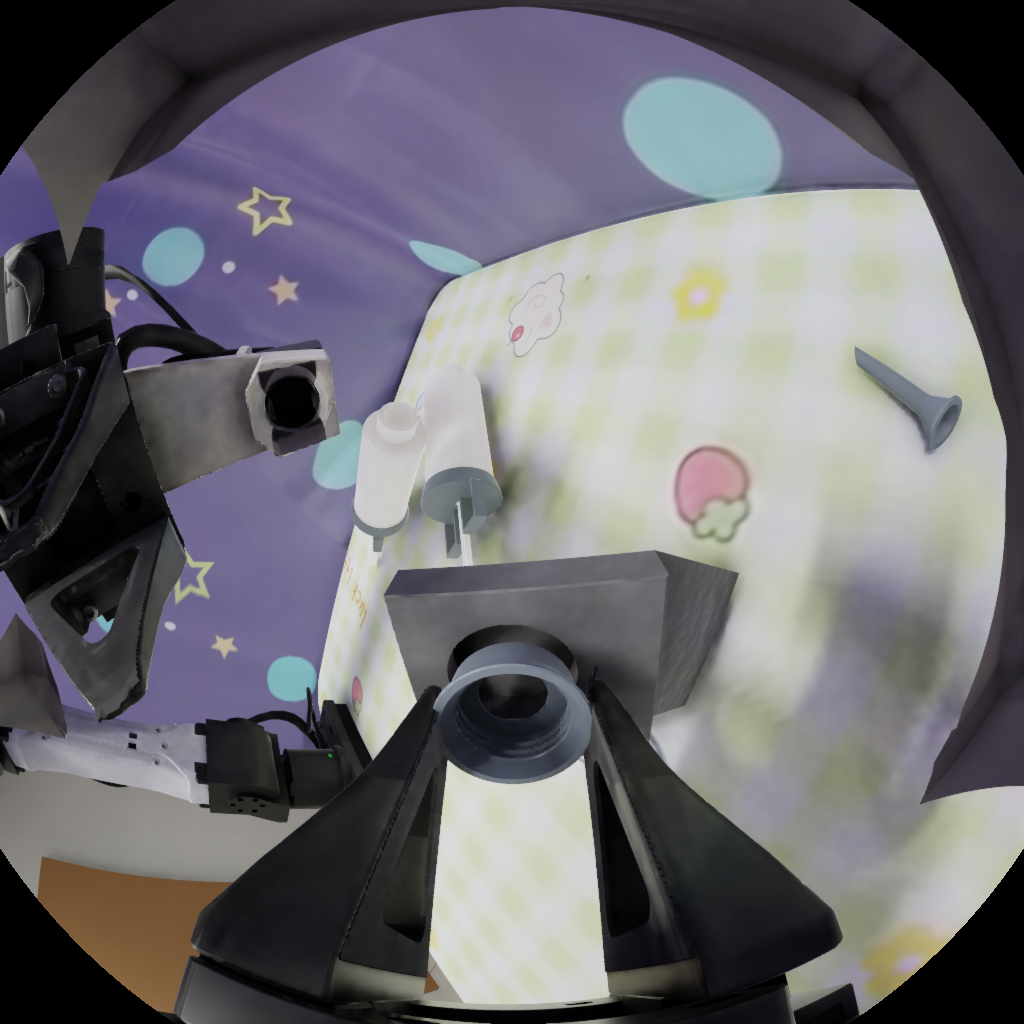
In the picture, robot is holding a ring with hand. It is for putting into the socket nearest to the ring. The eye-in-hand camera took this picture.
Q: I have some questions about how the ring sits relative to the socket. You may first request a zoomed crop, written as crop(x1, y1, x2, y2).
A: crop(380, 540, 640, 800)
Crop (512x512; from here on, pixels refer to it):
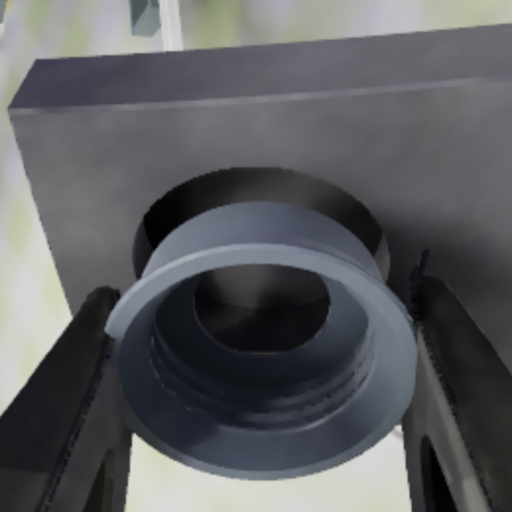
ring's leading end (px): [262, 301]
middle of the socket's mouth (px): [260, 268]
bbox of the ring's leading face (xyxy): [141, 197, 383, 390]
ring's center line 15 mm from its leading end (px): [260, 377]
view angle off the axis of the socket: 43°
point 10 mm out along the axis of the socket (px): [256, 322]
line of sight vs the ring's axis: 36°
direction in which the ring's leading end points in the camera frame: [0.02, -0.19, 0.98]
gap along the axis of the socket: 6.3 mm
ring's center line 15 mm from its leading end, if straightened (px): [256, 391]
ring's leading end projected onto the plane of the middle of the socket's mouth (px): [264, 269]
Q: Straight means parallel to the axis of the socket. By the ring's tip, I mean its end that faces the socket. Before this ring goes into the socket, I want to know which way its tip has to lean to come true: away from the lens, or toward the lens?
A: Toward the lens
